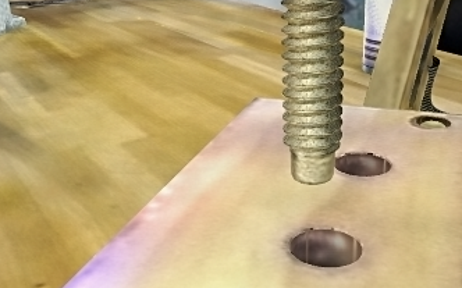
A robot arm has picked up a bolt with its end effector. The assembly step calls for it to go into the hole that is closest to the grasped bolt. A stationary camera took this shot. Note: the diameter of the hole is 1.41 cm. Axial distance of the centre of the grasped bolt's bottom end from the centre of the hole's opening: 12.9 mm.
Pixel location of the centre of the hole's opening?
(325, 246)
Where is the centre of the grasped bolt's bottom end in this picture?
(312, 176)
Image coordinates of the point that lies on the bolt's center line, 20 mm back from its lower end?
(312, 81)
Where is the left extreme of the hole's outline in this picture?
(289, 244)
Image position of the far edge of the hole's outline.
(325, 227)
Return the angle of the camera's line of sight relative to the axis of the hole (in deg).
58
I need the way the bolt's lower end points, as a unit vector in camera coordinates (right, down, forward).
[0.06, 0.93, 0.37]
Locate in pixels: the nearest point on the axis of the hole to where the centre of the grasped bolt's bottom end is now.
(327, 188)
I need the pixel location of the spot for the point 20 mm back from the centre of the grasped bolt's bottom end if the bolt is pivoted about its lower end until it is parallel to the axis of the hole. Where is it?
(313, 80)
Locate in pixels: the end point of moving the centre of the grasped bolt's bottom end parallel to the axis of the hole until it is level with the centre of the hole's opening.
(311, 232)
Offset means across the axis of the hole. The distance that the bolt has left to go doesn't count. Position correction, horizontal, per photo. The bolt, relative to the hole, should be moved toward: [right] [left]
Right
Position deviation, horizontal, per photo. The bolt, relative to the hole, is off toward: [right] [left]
Left
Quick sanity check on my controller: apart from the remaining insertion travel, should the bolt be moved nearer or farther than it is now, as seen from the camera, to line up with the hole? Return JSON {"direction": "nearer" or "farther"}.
{"direction": "nearer"}
